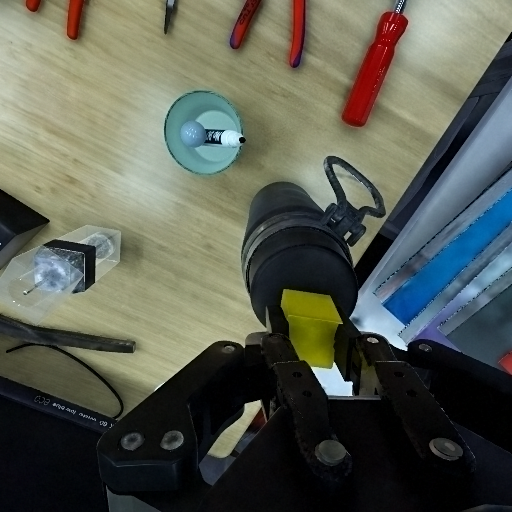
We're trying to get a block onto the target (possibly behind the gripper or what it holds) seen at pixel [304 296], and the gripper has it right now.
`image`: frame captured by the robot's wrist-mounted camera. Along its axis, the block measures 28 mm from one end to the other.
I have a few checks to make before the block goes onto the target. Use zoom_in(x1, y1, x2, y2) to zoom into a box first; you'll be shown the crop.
zoom_in(180, 130, 420, 370)
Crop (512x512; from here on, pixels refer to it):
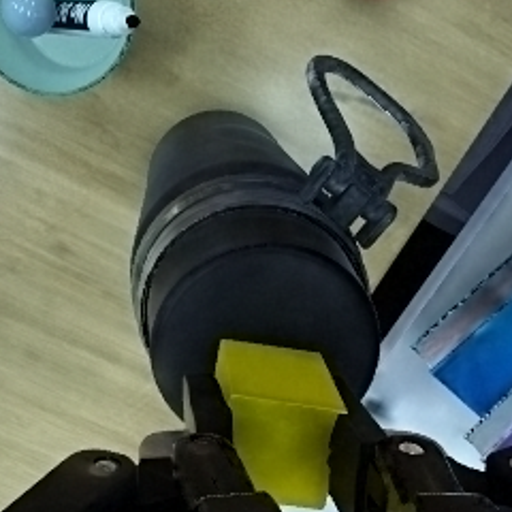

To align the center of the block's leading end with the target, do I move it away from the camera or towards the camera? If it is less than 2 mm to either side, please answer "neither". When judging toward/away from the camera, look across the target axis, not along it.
towards

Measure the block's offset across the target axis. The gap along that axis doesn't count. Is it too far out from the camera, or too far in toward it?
Too far out from the camera, 4.1 mm.

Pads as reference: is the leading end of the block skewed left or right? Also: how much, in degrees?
3° right

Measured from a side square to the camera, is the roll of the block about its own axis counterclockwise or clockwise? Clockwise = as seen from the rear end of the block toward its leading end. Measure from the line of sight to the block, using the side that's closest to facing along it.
clockwise

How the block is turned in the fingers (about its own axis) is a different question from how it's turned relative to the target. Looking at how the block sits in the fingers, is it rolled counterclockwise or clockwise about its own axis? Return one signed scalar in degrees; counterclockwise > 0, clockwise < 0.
-6

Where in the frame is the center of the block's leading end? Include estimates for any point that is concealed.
(261, 389)

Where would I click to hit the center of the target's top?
(266, 356)

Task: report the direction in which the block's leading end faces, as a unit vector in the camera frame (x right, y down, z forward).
[0.02, -0.34, 0.94]

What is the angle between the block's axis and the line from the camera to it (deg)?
31

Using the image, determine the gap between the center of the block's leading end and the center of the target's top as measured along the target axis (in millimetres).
9.9

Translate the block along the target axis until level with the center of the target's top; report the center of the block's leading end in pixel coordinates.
(257, 371)

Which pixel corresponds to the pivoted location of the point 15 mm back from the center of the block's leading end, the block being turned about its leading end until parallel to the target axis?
(269, 421)
